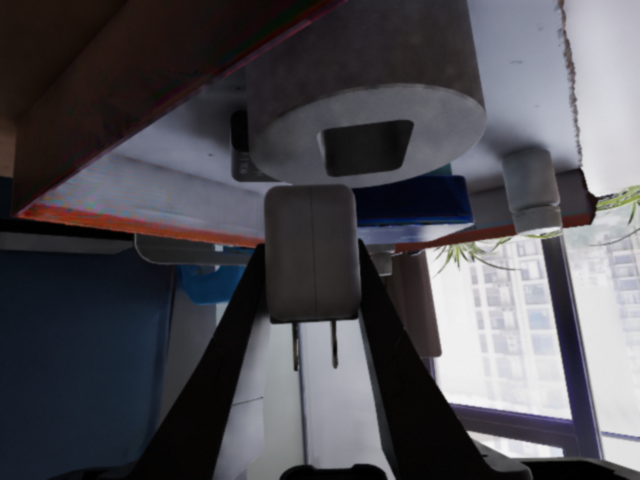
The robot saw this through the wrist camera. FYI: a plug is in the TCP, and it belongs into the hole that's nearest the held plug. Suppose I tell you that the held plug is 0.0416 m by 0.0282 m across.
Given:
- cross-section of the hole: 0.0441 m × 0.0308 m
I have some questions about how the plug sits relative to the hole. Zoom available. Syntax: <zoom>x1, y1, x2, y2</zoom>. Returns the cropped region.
<zoom>150, 70, 520, 440</zoom>
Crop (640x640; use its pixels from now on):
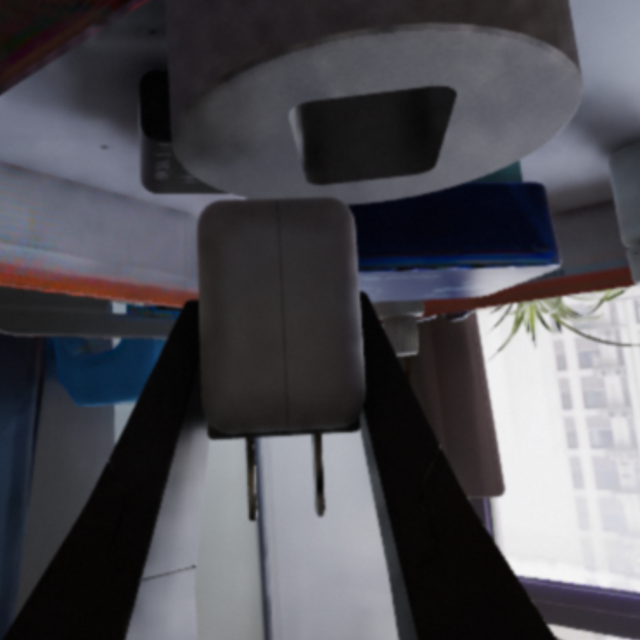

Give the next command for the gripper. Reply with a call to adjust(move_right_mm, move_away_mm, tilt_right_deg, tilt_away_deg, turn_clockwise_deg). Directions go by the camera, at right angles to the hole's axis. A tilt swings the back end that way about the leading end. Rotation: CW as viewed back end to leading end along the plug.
adjust(21.6, 2.4, 2, -3, -10)

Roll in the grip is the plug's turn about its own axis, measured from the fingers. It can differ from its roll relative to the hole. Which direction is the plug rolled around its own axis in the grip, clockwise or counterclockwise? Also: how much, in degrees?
7° clockwise

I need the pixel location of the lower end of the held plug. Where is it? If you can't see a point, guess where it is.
(272,217)

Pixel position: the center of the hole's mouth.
(370,143)

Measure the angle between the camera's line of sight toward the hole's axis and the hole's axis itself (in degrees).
67

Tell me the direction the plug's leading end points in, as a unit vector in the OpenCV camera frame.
[-0.05, -0.99, 0.12]

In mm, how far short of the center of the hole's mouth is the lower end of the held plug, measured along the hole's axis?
14.8 mm

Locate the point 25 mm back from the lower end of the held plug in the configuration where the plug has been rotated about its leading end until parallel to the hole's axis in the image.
(281,339)

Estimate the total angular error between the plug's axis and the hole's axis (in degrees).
3
